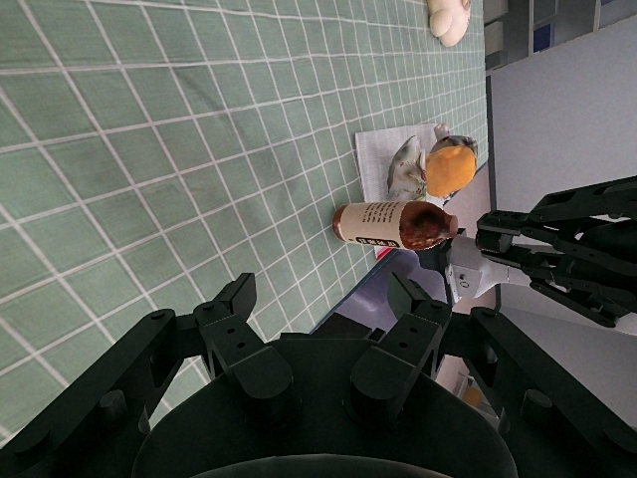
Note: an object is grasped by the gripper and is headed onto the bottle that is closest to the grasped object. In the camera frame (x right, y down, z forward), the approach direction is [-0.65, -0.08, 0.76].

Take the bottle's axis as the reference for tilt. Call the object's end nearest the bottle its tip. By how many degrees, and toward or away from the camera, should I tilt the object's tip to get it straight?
11 degrees, toward the camera.
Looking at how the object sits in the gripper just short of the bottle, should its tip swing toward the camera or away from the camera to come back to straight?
Its tip should swing 11° toward the camera.
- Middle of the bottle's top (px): [454, 226]
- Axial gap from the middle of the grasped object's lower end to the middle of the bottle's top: 27.2 mm
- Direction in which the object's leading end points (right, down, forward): [-0.48, -0.21, 0.85]
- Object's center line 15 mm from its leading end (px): [499, 238]
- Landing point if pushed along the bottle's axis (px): [456, 233]
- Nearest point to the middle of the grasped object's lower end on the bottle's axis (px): [482, 227]
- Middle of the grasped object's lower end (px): [483, 235]
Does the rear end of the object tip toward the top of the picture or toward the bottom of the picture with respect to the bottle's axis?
Down
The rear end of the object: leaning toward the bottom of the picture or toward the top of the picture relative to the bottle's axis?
Down
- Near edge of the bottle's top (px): [449, 226]
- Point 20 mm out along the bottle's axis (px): [474, 227]
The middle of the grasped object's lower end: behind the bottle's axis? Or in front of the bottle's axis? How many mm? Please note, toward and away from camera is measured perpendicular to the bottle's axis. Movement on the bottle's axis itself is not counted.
Can't tell exactly from this view: somewhere between 4.0 mm behind and 17.0 mm behind. A closer look or another angle would help.
